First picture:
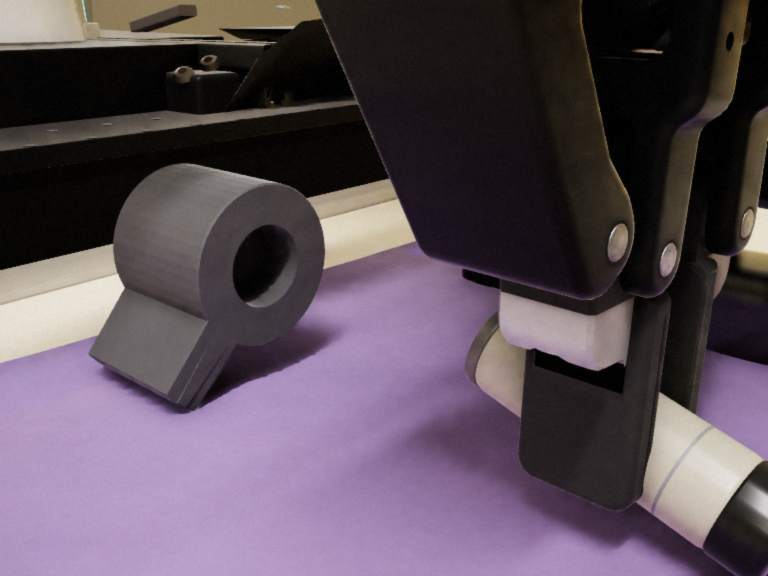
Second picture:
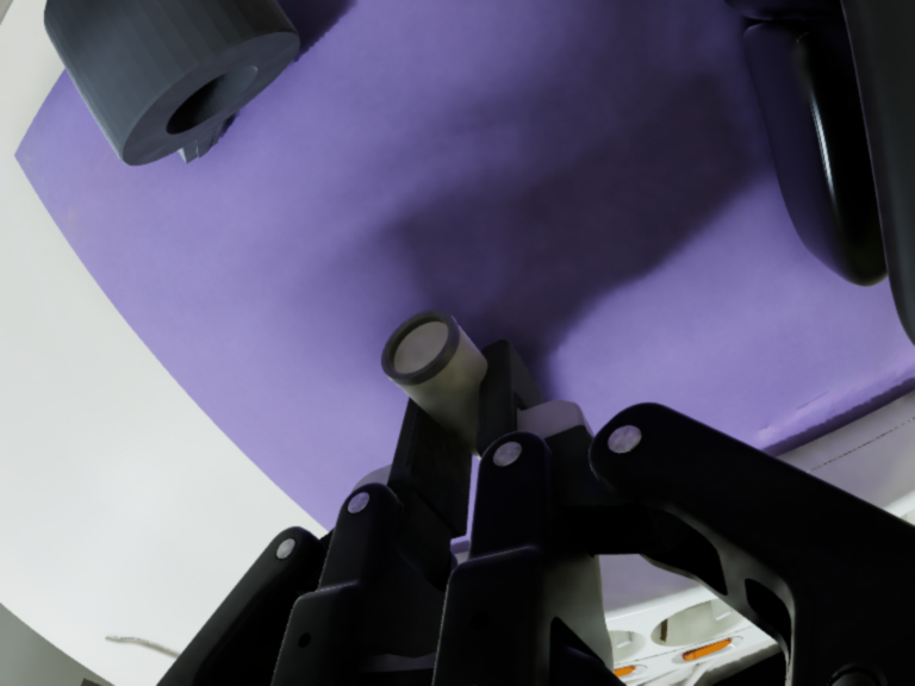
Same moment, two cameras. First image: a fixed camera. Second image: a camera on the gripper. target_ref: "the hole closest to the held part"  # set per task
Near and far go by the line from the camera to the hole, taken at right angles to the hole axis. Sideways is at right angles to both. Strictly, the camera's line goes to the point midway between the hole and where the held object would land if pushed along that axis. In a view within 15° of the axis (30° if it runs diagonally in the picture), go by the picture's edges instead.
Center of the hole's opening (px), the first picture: [266, 266]
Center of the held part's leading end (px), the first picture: [494, 341]
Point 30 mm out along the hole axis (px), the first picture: [358, 295]
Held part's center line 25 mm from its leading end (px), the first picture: [601, 414]
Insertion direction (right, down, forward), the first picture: [-0.74, -0.23, 0.63]
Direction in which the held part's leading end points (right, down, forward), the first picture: [-0.69, -0.49, 0.53]
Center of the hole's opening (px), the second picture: [211, 100]
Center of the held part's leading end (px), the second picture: [415, 342]
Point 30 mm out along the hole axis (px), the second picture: [299, 227]
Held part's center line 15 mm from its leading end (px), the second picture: [452, 381]
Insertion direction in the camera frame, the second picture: [-0.51, -0.76, -0.41]
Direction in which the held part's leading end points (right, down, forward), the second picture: [-0.49, -0.59, -0.64]
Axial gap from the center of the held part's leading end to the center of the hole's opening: 62.3 mm
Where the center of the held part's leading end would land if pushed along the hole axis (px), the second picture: [236, 83]
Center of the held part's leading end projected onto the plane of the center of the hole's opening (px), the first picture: [281, 273]
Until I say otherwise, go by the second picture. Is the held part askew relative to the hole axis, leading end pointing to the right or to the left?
Left
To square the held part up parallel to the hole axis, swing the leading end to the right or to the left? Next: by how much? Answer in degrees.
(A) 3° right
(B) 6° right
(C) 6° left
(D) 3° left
B
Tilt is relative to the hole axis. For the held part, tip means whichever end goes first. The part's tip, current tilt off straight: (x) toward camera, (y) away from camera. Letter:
x
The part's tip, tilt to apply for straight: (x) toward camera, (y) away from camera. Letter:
y
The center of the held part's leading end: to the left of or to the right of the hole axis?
Right
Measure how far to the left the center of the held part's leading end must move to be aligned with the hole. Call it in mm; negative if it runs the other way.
5.4
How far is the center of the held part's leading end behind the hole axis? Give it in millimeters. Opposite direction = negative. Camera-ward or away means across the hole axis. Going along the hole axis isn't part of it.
0.4
